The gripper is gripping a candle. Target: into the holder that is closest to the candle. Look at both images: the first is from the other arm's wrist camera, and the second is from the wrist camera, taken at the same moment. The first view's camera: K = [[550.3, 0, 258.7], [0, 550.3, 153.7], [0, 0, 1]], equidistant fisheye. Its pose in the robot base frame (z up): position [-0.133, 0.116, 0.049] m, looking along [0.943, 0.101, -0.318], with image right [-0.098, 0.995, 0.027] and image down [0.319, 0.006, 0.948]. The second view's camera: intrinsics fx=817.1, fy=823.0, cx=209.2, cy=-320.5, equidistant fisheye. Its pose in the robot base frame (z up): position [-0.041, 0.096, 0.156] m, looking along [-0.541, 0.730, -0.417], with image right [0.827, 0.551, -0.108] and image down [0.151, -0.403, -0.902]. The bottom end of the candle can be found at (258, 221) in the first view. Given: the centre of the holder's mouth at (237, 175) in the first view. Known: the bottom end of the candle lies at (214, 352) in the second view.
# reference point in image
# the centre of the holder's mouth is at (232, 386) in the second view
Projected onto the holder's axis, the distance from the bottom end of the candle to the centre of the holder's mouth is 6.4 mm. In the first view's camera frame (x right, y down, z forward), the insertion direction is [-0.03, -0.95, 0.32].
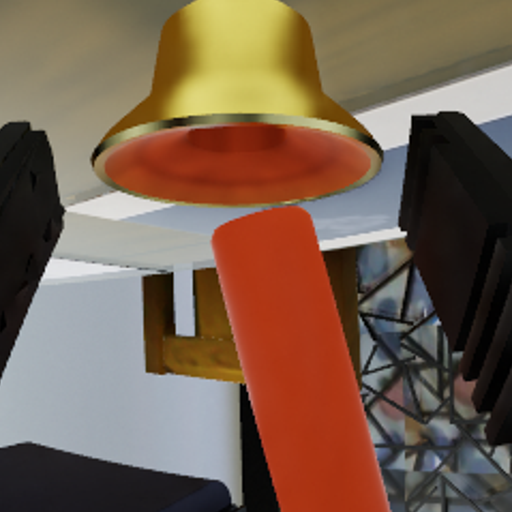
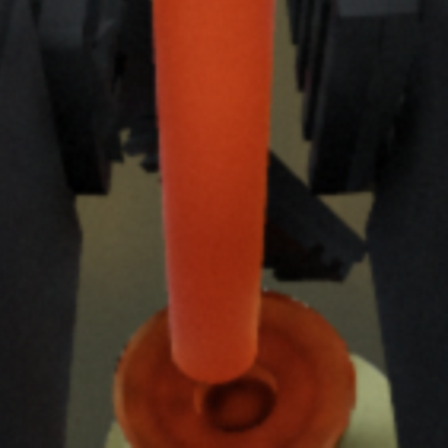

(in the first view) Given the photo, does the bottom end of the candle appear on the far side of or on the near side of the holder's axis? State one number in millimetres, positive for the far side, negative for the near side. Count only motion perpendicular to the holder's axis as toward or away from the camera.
-3.5
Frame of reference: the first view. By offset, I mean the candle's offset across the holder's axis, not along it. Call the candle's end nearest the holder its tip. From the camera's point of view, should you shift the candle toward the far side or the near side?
The far side
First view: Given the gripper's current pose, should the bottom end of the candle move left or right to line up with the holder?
Left
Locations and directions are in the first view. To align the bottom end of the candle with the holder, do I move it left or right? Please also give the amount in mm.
2.3 mm left
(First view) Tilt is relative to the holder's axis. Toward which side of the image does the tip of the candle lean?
Left
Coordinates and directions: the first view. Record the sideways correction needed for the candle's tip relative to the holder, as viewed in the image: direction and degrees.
Right, 13°
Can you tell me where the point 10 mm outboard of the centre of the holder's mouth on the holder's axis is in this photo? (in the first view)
(239, 258)
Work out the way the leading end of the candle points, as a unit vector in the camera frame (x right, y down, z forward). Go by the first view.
[-0.25, -0.92, 0.31]
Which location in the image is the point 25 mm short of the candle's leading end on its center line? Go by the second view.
(214, 255)
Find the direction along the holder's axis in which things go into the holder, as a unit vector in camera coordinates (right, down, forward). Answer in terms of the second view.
[0.11, 0.90, 0.42]
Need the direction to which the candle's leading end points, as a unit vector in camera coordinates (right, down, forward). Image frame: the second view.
[0.00, 0.97, 0.23]
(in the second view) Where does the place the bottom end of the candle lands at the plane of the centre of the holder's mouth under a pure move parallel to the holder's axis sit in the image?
(218, 365)
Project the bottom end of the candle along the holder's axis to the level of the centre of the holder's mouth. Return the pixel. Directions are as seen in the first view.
(257, 166)
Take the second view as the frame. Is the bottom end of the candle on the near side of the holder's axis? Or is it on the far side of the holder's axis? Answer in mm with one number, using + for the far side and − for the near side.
4.1
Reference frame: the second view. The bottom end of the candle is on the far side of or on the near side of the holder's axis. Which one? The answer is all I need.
Far side
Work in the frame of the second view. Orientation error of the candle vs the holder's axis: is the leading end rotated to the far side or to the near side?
Near side
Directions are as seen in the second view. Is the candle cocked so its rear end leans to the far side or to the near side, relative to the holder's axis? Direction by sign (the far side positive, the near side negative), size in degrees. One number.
9
